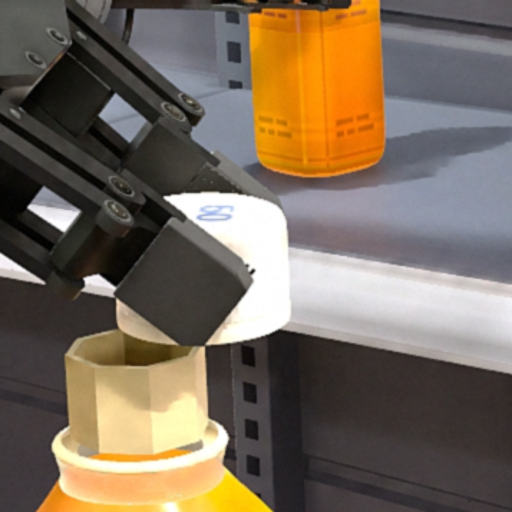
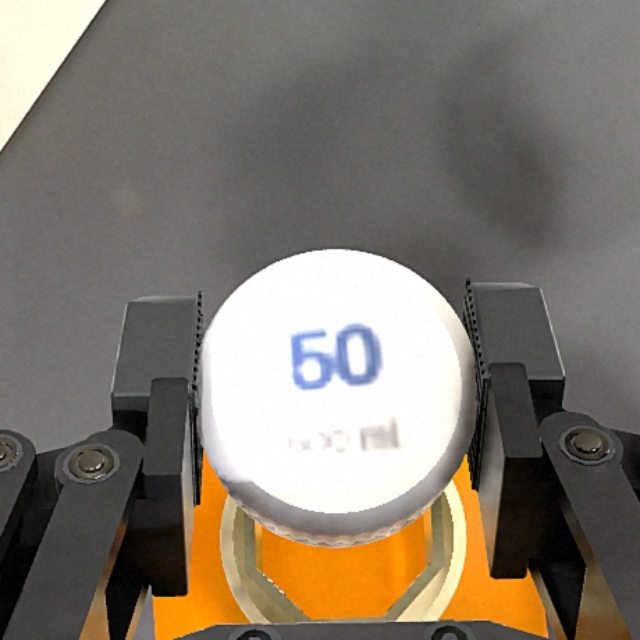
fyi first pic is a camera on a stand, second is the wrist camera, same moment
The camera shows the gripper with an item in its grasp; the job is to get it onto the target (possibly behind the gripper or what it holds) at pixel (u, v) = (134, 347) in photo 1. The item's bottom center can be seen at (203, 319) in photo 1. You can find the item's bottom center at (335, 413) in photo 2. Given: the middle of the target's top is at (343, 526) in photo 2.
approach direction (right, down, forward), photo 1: [0.05, 0.95, 0.30]
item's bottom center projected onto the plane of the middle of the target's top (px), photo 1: (205, 347)
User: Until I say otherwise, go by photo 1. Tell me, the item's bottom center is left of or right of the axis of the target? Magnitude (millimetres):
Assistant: right, 13.1 mm
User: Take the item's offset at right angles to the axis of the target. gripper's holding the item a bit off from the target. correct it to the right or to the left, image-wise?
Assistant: to the left
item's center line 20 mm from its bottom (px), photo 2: (336, 386)
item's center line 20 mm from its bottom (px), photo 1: (199, 216)
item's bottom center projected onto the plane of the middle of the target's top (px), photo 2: (335, 419)
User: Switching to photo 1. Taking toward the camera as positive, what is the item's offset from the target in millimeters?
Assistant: 2.2 mm
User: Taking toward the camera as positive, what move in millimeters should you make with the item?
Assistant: -2.2 mm
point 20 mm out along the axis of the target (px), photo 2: (343, 514)
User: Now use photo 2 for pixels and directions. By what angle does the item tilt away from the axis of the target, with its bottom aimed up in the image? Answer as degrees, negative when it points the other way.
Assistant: 0
